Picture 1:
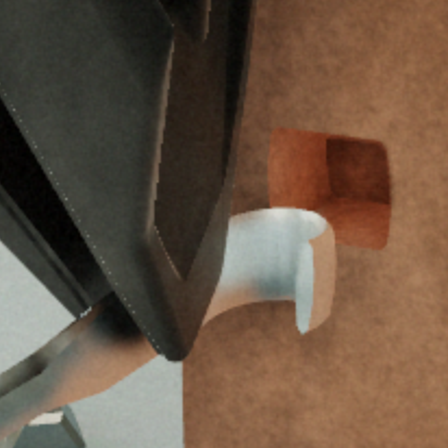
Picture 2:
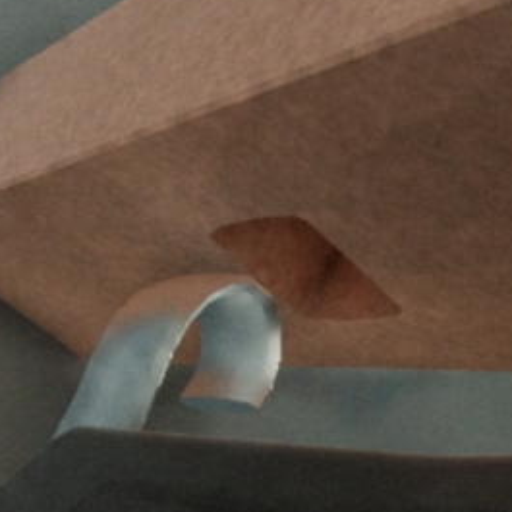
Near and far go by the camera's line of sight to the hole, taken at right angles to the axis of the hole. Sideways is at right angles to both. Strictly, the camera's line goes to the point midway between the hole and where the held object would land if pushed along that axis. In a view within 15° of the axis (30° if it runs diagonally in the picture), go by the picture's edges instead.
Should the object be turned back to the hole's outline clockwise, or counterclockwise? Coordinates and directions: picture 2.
counterclockwise
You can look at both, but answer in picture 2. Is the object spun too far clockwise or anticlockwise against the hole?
clockwise
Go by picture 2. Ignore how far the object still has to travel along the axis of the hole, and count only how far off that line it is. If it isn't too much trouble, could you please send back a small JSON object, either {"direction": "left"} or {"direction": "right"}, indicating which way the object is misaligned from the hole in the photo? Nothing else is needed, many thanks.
{"direction": "left"}
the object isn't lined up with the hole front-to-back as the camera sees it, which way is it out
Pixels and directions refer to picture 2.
back, away from the camera
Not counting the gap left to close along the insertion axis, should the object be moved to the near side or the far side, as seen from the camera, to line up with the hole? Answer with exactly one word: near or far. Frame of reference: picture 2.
near
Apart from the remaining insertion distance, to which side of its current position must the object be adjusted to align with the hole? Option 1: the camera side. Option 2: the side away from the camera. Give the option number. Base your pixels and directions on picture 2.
1
